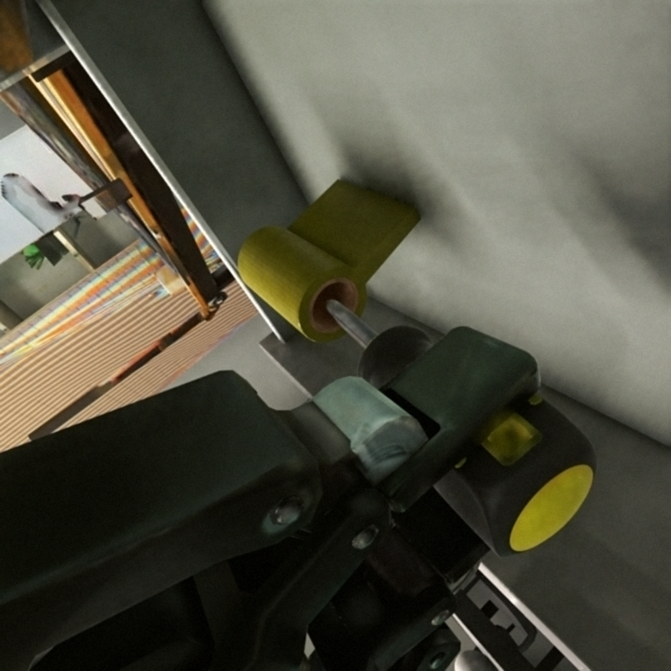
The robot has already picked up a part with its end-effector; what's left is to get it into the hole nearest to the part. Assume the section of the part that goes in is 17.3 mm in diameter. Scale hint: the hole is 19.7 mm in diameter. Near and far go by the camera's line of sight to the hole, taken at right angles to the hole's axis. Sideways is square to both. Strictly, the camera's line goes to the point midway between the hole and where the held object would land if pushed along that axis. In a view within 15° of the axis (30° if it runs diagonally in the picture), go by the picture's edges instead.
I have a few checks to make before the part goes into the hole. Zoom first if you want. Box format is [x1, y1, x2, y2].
[260, 210, 500, 450]
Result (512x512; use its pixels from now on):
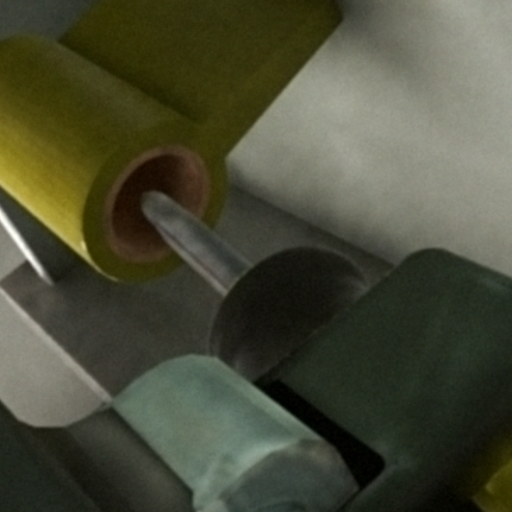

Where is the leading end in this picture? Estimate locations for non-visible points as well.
(144, 195)

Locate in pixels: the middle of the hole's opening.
(157, 205)

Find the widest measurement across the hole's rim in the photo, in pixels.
108

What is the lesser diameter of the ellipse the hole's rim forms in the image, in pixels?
79

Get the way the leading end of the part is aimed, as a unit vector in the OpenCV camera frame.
[-0.45, -0.46, 0.76]

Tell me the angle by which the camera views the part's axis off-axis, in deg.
37

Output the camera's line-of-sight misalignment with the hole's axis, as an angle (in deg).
43

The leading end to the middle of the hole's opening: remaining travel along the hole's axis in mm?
8.4 mm

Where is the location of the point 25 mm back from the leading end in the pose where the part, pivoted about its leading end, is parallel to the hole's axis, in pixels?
(234, 261)

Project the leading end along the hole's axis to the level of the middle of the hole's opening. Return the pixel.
(117, 176)

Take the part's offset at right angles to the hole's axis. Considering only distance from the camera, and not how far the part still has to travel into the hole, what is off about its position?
It is too close to the camera

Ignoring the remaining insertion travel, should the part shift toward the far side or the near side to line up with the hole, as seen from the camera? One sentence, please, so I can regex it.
It should shift toward the far side.

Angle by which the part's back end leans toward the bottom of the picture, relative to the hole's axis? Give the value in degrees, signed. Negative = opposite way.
+4

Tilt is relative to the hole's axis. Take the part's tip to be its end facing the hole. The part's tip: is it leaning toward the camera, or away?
away

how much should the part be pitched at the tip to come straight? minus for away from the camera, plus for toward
+5°
